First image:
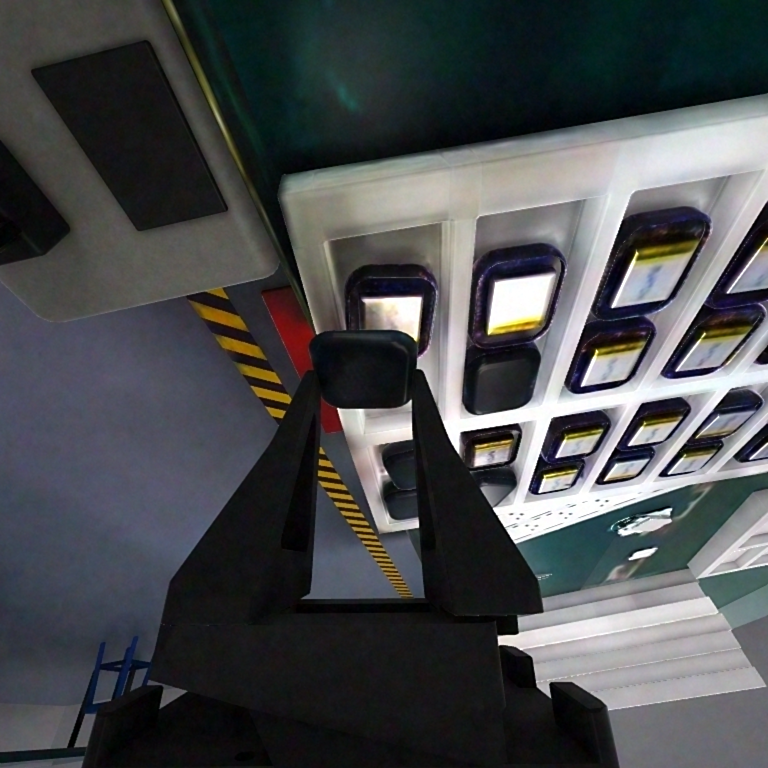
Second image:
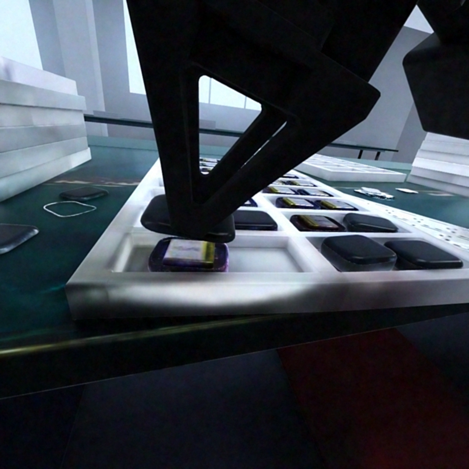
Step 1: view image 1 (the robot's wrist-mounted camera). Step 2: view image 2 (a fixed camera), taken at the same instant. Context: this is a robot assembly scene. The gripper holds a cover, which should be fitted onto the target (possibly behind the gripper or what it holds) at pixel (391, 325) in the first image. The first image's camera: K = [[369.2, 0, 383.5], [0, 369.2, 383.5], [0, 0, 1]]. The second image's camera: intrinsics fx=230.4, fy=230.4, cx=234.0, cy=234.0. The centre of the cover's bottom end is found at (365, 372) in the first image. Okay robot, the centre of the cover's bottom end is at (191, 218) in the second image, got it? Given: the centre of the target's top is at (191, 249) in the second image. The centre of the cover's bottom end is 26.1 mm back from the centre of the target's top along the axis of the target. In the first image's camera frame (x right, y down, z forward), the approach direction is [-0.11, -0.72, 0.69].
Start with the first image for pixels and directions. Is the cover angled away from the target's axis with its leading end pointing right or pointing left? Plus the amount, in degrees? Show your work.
Leading end at (365, 372)
10 mm back along its center line: (364, 393)
If it were straight, that would be at (367, 391)
The difference has a component of 3.3 px left
At about 2.75 px/mm, that's 3.3 / 2.75 = 1.2 mm
Its tail end leans asin(1.2 / 10) = 7° that way, so its leading end points right
So: right, 7°
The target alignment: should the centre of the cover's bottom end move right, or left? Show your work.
Leading end at (365, 372), target at (391, 325)
Gap along the axis ≈ 26.1 mm
Pushed straight on, it lands at (360, 330)
Its miss has a component of 30.5 px left
Scale that way ≈ 2.33 px/mm
Offset = 30.5 / 2.33 = 13.1 mm
So: right
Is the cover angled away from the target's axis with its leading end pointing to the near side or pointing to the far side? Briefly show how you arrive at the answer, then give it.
Leading end at (365, 372)
10 mm back along its center line: (364, 393)
If it were straight, that would be at (367, 391)
The difference has a component of 2.3 px to the far side
At about 1.86 px/mm, that's 2.3 / 1.86 = 1.2 mm
Its tail end leans asin(1.2 / 10) = 7° that way, so its leading end points to the near side
So: near side
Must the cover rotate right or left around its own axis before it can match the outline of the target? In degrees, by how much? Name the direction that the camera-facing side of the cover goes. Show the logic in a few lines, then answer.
Across its leading end, its midline runs from (314, 372) to (416, 371)
Matched to the target, that would run from (314, 371) to (416, 372)
So it's rolled about 2° left
So: right, 2°
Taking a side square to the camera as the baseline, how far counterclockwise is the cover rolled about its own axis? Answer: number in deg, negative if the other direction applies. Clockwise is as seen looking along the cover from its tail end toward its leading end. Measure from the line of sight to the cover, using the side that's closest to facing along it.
4
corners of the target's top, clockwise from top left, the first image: (358, 298), (424, 294), (419, 349), (361, 353)
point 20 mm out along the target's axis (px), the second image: (191, 219)
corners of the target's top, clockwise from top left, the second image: (171, 237), (215, 240), (213, 262), (161, 259)
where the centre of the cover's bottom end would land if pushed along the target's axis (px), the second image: (190, 260)
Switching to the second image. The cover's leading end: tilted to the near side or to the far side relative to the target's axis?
far side
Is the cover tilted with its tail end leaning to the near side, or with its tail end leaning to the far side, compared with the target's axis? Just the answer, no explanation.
near side
